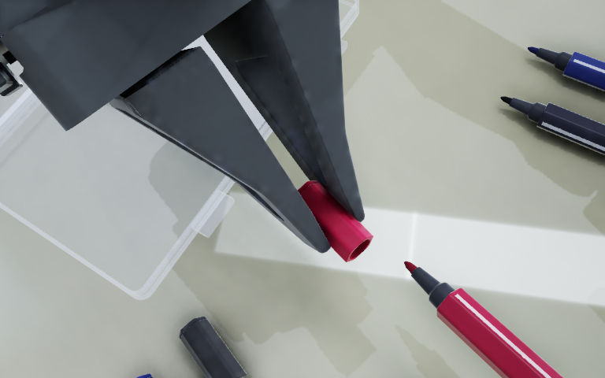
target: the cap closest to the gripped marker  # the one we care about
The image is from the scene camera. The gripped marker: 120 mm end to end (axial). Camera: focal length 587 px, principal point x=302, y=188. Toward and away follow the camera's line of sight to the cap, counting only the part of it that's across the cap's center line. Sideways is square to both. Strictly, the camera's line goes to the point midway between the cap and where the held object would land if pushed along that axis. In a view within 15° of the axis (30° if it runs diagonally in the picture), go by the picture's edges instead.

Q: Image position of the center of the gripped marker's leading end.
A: x=404, y=261
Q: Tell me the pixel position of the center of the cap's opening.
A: x=359, y=249
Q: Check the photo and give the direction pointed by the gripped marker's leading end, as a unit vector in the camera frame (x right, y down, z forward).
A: [-0.62, -0.58, 0.53]
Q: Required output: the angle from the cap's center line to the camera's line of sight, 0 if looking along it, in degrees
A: 76°
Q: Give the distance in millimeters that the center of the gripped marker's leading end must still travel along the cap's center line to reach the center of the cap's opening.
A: 12 mm
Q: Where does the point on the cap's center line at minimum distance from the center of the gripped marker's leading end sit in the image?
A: x=387, y=276
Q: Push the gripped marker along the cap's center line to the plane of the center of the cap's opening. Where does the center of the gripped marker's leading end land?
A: x=377, y=234
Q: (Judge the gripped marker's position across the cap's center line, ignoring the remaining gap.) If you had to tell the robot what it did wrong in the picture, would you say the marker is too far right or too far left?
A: I'd say it's too far right.
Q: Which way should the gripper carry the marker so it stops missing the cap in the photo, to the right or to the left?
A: It should carry it to the left.
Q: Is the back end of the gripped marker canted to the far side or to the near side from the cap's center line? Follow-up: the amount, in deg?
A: near side, 10°
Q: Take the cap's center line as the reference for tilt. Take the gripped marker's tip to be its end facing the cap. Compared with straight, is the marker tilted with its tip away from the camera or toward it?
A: It's tilted with its tip away from the camera.
